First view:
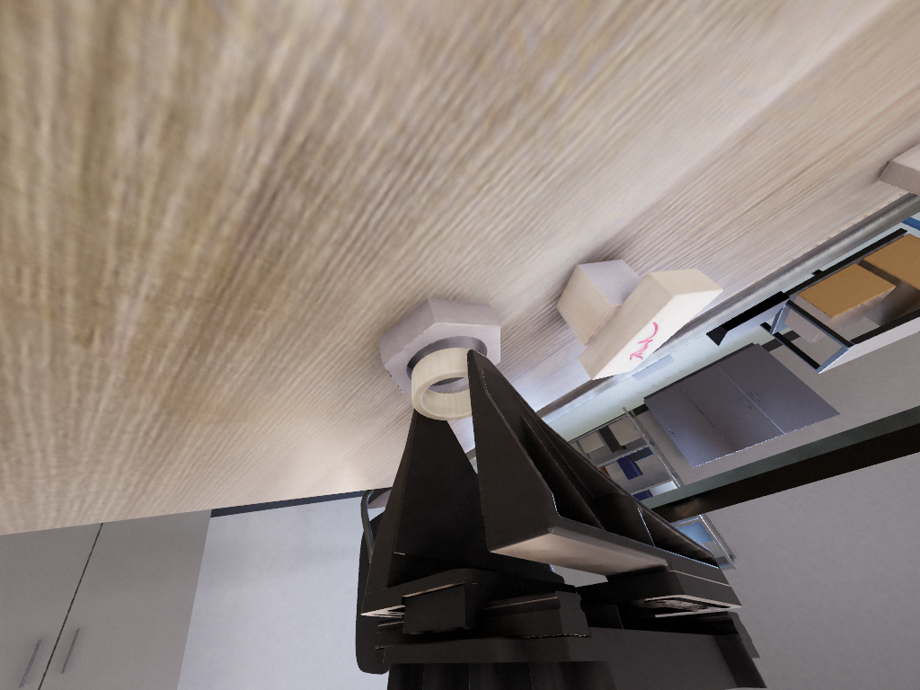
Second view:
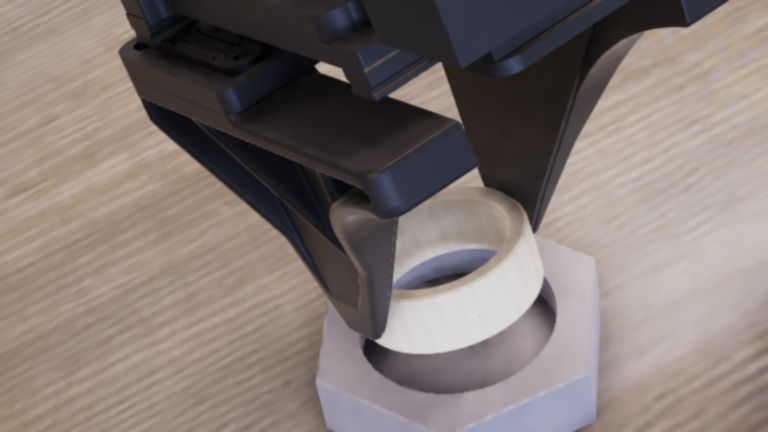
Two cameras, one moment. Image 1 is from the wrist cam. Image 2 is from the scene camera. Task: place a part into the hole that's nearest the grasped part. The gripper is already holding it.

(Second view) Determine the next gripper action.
Swing the part's back end 6.5 degrees right and 11.1 degrees to the near side, pivoting on its leading end. Then push it straight in.
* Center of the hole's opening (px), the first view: [448, 363]
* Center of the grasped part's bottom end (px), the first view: [452, 375]
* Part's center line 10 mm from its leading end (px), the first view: [454, 391]
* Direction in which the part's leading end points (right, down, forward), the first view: [-0.12, -0.71, 0.69]
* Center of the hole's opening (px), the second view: [456, 317]
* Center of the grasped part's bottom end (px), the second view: [452, 293]
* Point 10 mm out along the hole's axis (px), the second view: [450, 287]
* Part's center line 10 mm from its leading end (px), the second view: [440, 258]
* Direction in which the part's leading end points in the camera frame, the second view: [0.28, 0.80, 0.54]
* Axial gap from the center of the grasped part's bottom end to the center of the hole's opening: 7.8 mm
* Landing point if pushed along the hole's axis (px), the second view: [456, 317]
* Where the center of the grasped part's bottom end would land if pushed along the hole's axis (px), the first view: [448, 363]
